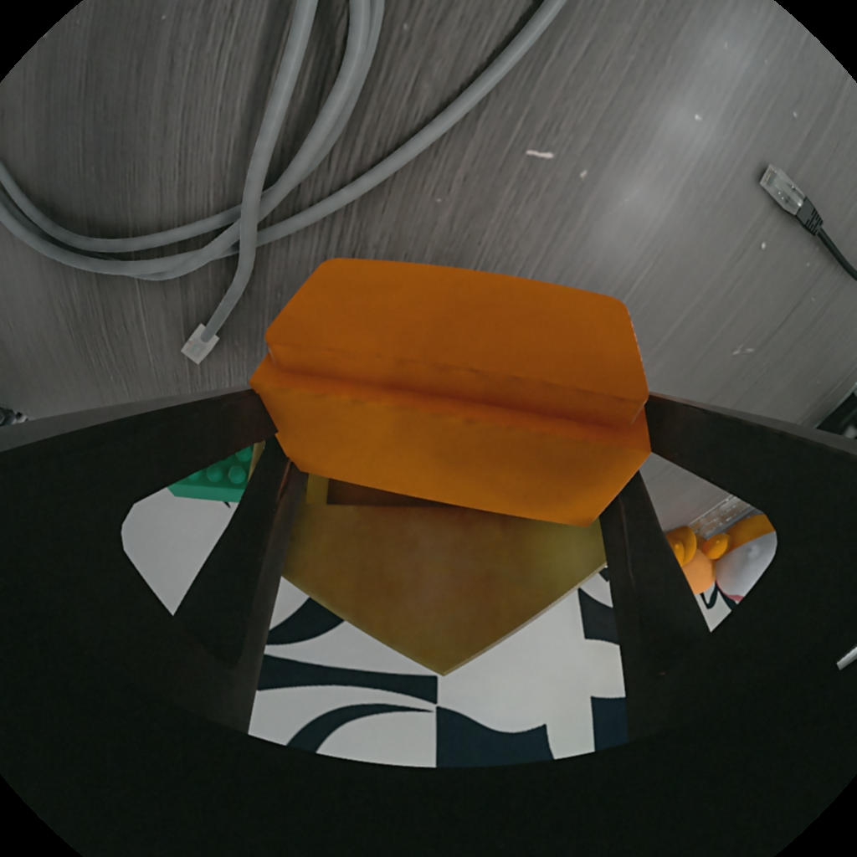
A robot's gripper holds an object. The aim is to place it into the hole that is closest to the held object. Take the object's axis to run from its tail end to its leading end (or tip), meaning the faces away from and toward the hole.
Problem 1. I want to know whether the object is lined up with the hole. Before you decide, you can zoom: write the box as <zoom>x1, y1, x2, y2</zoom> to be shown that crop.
<zoom>160, 240, 690, 770</zoom>
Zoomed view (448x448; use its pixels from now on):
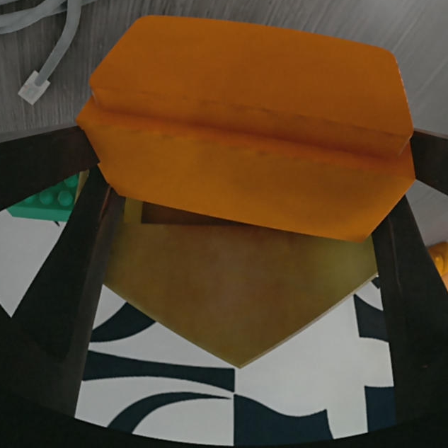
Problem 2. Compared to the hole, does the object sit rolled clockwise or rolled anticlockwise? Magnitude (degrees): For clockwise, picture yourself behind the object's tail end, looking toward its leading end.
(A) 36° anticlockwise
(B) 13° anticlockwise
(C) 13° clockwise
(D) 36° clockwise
C
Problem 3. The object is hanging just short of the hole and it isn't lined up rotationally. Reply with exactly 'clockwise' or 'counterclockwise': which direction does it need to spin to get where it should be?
counterclockwise
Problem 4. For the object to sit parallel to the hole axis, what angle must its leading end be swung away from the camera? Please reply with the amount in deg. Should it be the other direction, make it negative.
+10
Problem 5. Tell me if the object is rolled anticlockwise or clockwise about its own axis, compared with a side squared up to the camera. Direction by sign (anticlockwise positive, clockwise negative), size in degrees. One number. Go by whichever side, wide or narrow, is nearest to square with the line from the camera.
-7
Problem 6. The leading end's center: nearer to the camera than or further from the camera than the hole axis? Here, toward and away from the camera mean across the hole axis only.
Nearer
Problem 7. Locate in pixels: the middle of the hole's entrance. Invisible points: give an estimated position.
(237, 168)
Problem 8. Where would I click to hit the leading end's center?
(246, 165)
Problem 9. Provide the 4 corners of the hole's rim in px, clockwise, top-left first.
(137, 118), (333, 121), (349, 222), (123, 222)
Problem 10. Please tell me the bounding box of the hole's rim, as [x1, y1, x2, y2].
[123, 118, 349, 222]
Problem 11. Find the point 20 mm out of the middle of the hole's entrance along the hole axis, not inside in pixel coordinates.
(242, 134)
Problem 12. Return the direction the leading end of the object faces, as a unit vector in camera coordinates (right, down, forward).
[0.00, 0.60, 0.80]
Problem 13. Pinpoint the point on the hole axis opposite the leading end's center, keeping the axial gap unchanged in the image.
(240, 151)
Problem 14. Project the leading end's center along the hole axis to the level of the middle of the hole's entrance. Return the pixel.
(243, 181)
